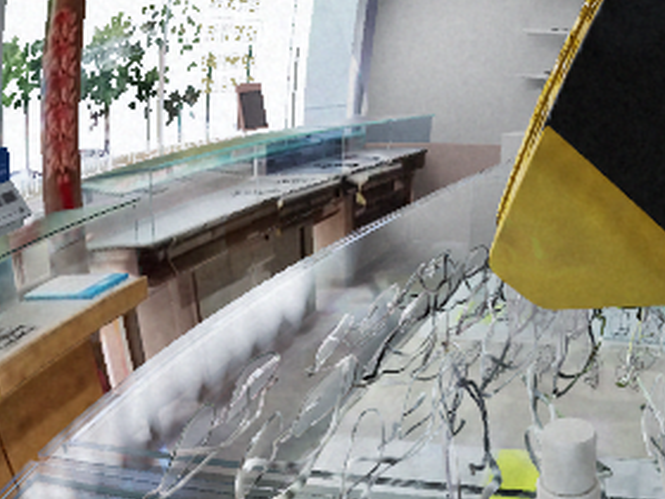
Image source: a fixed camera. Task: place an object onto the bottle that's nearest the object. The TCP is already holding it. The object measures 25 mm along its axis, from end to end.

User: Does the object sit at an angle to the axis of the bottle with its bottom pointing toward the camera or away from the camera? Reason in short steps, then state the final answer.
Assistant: If it were straight, the object would be seen about 67° from end-on
It's seen about 61° from end-on
Its rear end leans 67 - 61 = 6° toward the camera, so its bottom points away from the camera
=> Away

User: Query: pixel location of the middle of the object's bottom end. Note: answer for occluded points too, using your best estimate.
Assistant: [549, 352]

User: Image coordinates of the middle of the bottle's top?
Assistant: [569, 430]

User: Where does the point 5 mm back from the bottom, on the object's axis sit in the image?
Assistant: [548, 331]

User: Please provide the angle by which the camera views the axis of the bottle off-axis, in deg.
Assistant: 60°

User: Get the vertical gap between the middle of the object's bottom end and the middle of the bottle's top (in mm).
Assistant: 18.1 mm

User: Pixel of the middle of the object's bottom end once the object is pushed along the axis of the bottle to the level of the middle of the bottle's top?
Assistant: [548, 429]

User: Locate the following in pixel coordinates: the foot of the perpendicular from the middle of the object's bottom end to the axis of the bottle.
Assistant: [572, 353]

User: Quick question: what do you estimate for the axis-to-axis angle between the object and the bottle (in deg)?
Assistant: 9°
